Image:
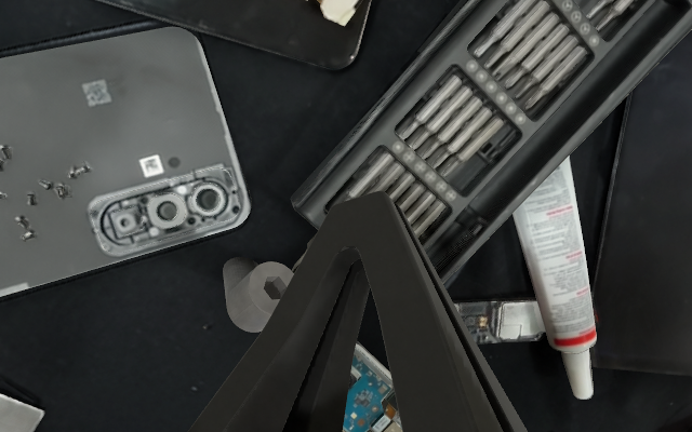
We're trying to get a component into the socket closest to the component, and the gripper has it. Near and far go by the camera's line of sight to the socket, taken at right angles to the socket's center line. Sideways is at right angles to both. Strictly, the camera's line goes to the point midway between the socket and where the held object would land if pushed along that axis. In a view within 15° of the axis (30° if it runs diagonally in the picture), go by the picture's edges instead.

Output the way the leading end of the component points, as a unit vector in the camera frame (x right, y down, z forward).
[-0.58, 0.63, 0.52]
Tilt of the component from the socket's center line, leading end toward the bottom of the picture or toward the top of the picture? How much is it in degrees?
Unclear from this view: somewhere between 16° up and 13° down. A closer look or another angle would help.
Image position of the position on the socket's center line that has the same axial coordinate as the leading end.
(304,264)
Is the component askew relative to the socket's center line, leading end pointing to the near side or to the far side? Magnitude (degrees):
Unclear from this view: somewhere between 36° to the near side and 7° to the near side. A closer look or another angle would help.
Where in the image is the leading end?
(293,271)
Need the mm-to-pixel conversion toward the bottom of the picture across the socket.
3.5
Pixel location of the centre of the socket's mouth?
(275,287)
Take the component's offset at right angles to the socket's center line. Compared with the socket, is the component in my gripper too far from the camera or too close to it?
It's too close to the camera.
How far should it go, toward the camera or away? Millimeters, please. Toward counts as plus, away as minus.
-4.0 mm
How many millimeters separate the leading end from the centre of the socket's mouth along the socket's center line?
18.0 mm
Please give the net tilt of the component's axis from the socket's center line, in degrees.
17°
